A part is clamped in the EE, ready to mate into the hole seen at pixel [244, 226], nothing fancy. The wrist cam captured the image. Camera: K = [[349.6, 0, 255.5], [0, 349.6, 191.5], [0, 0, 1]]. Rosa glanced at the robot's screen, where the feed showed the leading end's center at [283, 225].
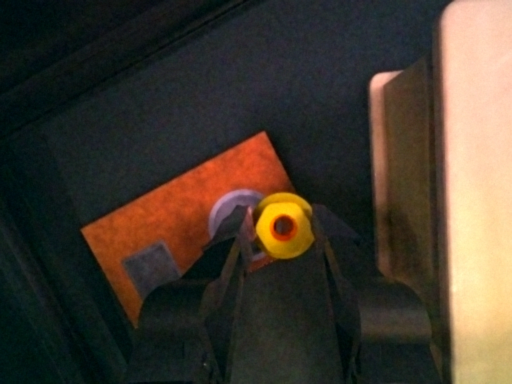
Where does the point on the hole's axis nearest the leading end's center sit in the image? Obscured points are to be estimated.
[239, 235]
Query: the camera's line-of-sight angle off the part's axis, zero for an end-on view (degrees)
6°
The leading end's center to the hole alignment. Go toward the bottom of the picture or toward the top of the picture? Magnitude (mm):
down, 5.8 mm
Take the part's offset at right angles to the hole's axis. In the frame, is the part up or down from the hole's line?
It's up from the line in the frame.
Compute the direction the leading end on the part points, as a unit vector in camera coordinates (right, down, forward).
[0.10, -0.01, 1.00]
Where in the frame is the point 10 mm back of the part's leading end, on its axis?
[283, 227]
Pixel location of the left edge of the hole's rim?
[213, 225]
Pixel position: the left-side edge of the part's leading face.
[250, 224]
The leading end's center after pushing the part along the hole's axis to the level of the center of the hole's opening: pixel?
[283, 217]
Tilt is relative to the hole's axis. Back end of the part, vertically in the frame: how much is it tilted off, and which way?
5°, up
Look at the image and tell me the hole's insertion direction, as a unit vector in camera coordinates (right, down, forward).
[0.07, -0.09, 0.99]
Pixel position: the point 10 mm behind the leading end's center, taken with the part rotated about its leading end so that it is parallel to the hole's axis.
[283, 228]
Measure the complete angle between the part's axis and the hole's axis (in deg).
5°
